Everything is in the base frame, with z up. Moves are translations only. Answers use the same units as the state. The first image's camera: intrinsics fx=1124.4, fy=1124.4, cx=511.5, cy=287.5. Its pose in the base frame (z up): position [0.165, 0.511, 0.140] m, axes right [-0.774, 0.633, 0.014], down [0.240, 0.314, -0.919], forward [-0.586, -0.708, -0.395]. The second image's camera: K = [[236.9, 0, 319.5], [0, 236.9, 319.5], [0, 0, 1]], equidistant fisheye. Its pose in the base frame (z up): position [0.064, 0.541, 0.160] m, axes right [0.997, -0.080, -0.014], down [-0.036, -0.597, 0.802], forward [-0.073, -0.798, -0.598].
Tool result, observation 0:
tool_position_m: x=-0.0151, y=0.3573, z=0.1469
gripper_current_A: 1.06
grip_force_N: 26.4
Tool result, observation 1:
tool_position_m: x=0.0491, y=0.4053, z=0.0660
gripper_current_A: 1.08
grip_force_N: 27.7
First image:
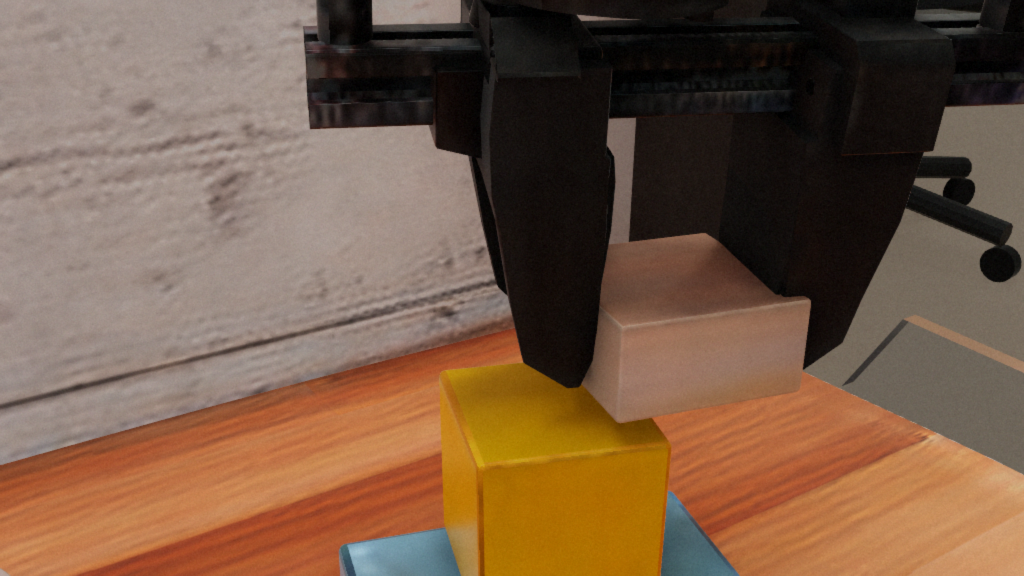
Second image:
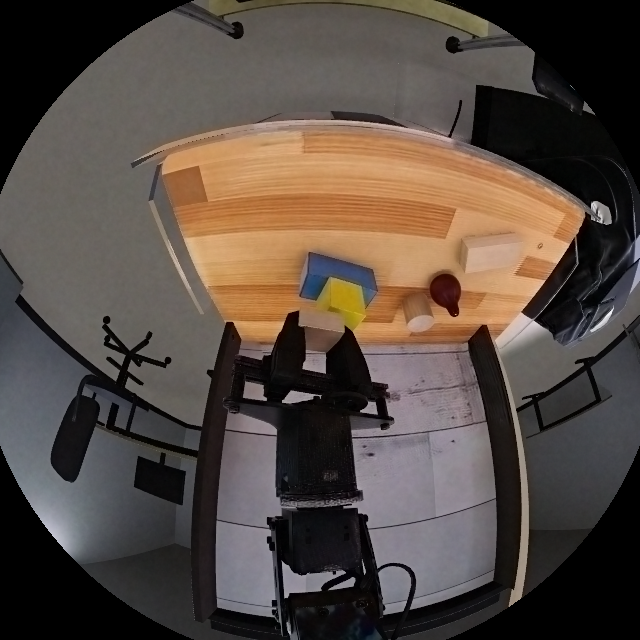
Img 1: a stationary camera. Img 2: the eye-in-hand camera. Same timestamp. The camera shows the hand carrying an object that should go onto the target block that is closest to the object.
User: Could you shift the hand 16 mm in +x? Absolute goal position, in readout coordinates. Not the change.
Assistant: x=0.0651, y=0.4053, z=0.0660
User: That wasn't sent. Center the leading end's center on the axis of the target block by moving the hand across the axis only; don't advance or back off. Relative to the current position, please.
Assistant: x=0.0161, y=-0.0074, z=0.0000
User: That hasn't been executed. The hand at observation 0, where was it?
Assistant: x=-0.0151, y=0.3573, z=0.1469
